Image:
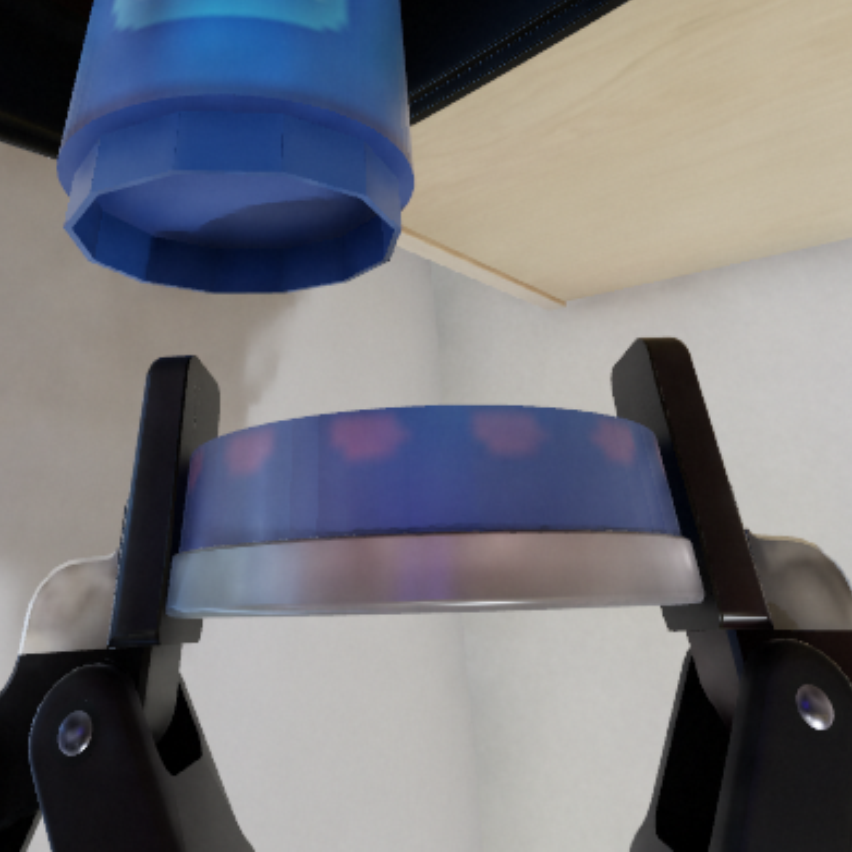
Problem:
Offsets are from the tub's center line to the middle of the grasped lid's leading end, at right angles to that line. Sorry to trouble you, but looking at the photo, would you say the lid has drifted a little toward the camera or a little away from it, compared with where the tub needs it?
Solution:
toward
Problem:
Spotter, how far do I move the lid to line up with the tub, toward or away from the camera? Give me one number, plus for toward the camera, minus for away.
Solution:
-9.7 mm
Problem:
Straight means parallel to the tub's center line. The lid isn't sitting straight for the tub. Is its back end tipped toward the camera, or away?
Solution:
Toward
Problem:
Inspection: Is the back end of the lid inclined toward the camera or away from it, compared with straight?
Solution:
The back end is inclined 5° toward the camera.
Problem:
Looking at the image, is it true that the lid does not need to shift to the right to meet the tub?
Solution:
Yes
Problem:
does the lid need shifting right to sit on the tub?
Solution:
no
